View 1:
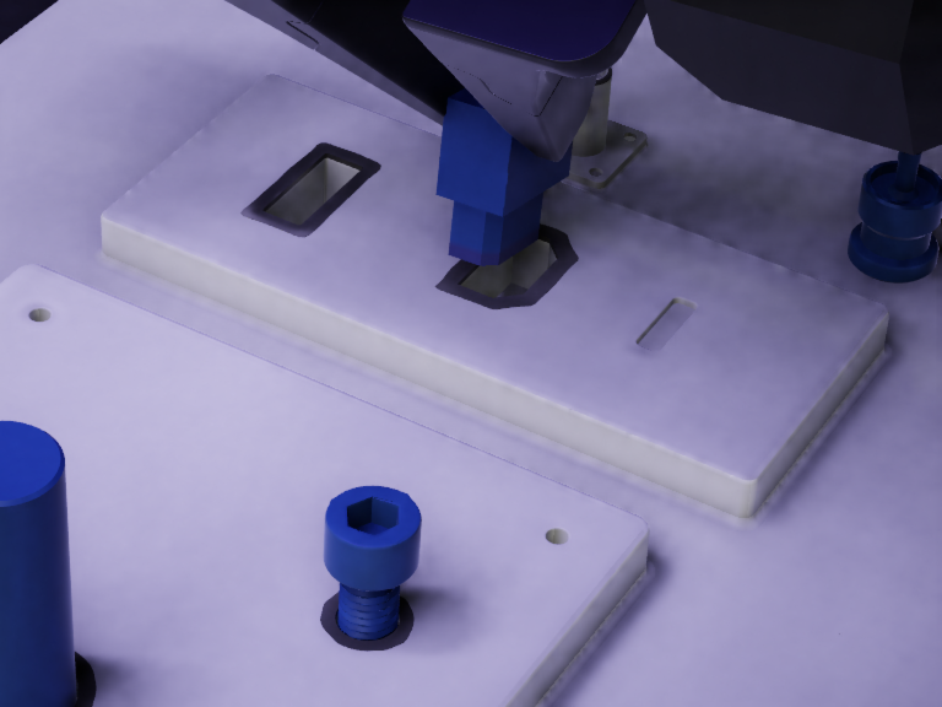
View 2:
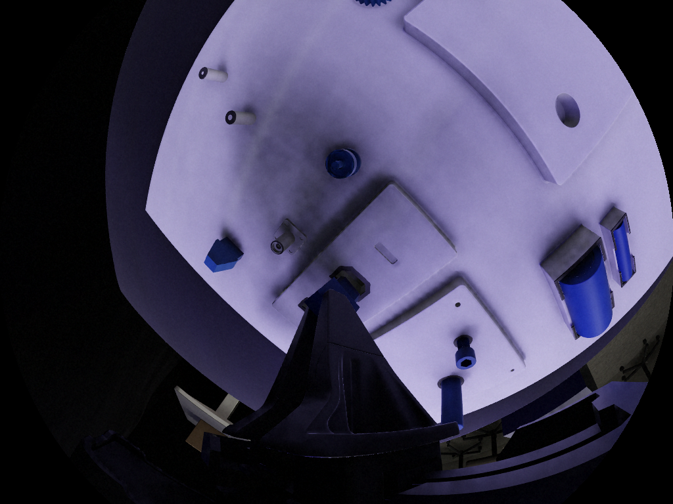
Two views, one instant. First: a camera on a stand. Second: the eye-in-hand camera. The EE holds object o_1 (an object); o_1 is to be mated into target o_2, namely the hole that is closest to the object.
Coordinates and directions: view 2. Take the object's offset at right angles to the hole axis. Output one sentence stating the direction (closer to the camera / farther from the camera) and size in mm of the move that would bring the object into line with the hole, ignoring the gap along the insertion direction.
Move it 3.0 mm closer to the camera.
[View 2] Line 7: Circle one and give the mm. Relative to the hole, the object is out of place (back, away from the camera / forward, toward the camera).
Back, away from the camera, 3.0 mm
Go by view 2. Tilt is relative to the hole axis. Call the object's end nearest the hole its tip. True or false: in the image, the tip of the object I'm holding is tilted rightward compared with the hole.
True
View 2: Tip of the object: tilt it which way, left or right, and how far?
12° to the left
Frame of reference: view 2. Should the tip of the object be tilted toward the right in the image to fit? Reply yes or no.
no
